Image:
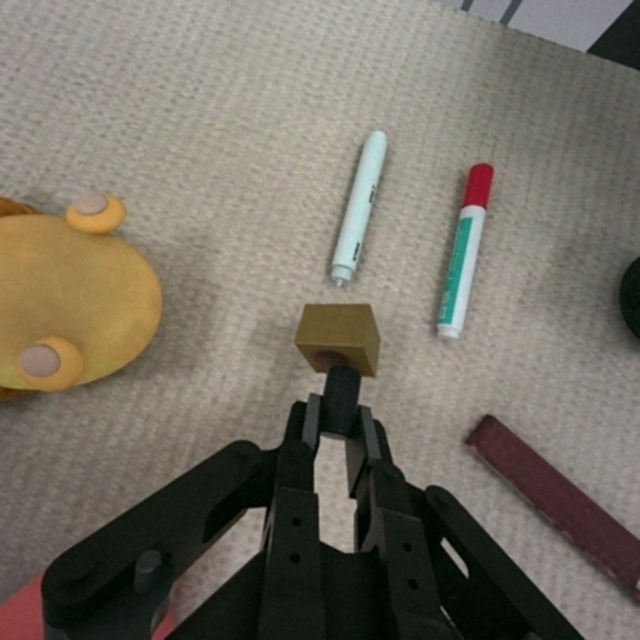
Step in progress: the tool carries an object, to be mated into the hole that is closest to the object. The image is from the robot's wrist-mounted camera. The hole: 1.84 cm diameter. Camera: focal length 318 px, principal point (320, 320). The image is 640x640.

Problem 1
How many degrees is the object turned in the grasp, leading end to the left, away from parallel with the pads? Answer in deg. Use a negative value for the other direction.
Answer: 0

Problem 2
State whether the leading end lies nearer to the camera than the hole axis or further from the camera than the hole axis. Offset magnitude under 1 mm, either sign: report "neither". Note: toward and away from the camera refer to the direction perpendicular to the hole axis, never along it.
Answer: further

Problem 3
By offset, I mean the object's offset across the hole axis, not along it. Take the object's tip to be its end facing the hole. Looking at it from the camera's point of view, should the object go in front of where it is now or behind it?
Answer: front

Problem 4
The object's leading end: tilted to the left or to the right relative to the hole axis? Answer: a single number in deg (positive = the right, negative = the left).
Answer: -1
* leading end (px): (344, 372)
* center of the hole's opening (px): (331, 359)
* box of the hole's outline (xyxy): [313, 350, 349, 367]
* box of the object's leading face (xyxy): [327, 364, 362, 379]
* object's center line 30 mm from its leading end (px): (334, 432)
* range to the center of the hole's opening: 16.0 cm
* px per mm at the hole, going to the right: 2.0
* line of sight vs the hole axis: 66 deg
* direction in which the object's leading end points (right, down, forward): [0.20, -0.85, 0.50]
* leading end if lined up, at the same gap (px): (330, 365)
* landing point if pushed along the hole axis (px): (345, 366)
